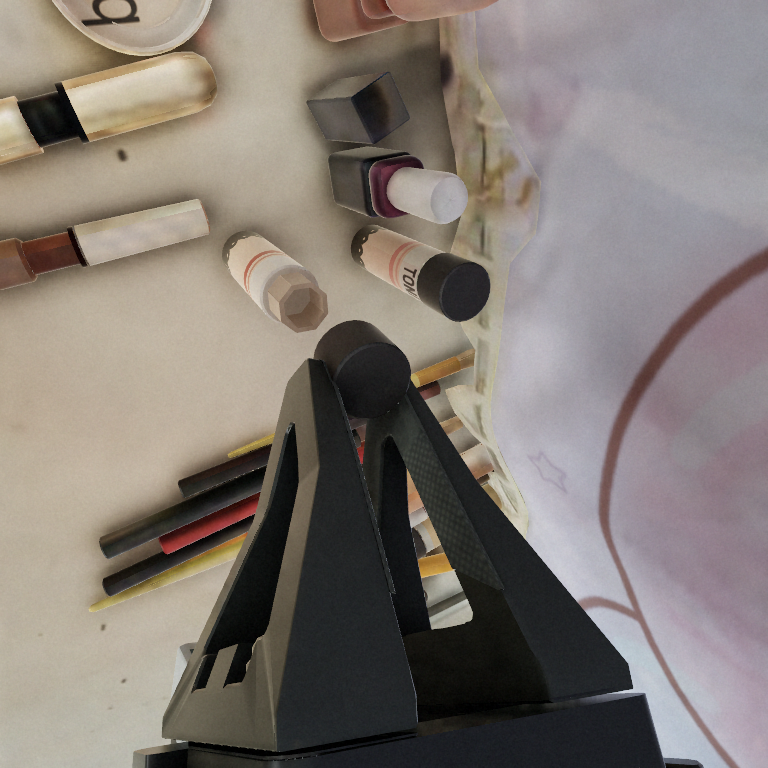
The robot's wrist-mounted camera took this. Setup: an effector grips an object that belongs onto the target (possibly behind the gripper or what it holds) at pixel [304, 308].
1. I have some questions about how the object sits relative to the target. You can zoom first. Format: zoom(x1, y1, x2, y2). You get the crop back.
zoom(260, 230, 440, 410)
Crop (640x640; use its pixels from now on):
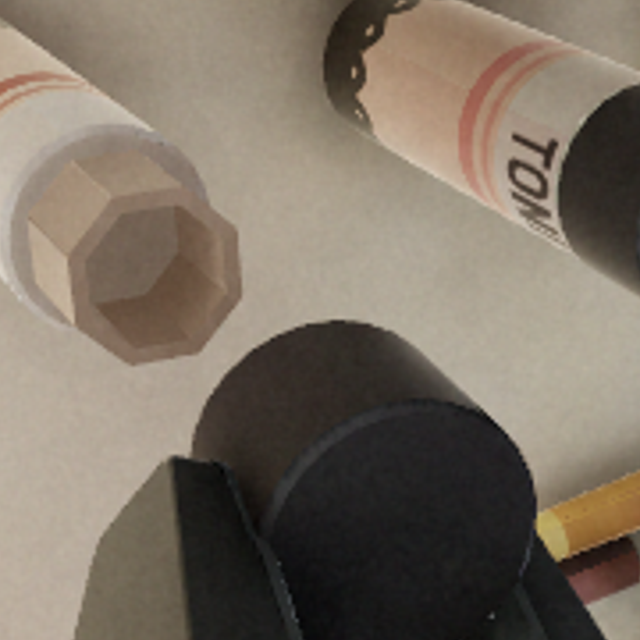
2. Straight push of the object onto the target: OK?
No. Swing the object's rear end 3.1 deg right, pivoting on its leading end. Move the object 2.8 mm left and 4.7 mm up in the image. Then guide it straight on.
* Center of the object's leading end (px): (320, 448)
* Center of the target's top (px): (156, 278)
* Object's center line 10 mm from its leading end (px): (370, 506)
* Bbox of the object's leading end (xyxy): [186, 316, 448, 572]
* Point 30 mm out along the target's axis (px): (295, 404)
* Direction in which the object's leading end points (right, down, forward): [-0.38, -0.43, 0.82]
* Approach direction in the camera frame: [-0.43, -0.40, 0.81]
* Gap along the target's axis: 27.5 mm
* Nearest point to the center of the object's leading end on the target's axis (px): (281, 392)
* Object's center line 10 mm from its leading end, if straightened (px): (377, 501)
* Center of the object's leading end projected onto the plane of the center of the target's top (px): (192, 328)
